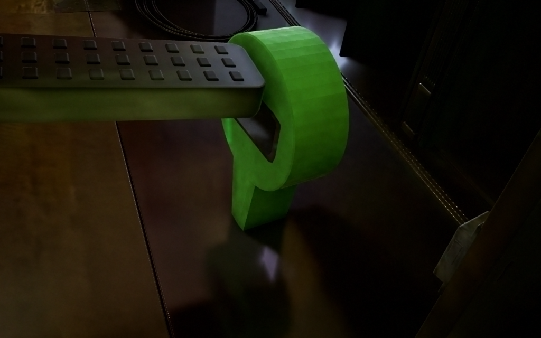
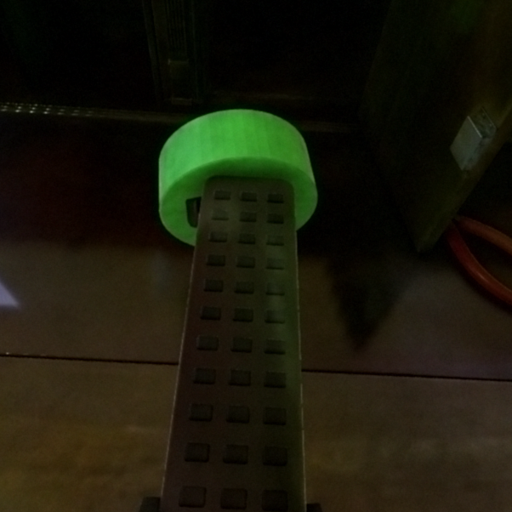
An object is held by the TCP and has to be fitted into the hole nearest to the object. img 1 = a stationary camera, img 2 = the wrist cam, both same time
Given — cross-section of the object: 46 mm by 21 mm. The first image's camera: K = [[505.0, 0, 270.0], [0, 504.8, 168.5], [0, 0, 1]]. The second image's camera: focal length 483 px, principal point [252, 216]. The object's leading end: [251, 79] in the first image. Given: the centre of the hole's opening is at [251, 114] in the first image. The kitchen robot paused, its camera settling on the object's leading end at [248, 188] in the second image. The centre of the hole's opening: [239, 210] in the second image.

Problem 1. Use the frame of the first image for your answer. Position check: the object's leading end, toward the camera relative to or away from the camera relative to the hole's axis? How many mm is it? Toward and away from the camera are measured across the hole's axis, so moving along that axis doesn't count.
Toward, 18.7 mm

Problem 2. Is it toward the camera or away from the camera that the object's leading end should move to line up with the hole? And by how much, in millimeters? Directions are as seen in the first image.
Away, 18.7 mm

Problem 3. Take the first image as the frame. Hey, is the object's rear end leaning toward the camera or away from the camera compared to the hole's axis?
Away

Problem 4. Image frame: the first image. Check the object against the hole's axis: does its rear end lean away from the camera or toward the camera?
Away

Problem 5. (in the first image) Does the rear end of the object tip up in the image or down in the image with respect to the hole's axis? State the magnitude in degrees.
Up, 10 degrees

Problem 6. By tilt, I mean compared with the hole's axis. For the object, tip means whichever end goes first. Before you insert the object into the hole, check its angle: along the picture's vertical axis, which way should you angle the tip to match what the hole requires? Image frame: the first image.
Up
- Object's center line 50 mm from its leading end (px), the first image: [157, 78]
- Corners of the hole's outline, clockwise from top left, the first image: [233, 71], [276, 120], [270, 159], [229, 109]
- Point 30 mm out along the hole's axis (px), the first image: [202, 124]
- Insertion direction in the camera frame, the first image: [0.86, -0.23, 0.45]
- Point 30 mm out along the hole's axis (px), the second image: [245, 255]
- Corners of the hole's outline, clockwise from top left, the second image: [193, 199], [286, 193], [281, 220], [195, 226]
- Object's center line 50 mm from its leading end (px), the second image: [244, 266]
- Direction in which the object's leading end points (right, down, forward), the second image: [0.03, -0.76, 0.65]
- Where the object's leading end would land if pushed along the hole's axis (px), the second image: [247, 181]
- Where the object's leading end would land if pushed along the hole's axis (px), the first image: [259, 78]

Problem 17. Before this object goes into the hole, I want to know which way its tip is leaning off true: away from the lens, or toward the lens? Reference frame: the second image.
Away from the lens

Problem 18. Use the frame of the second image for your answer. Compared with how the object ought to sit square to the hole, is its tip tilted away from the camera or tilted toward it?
Away from the camera
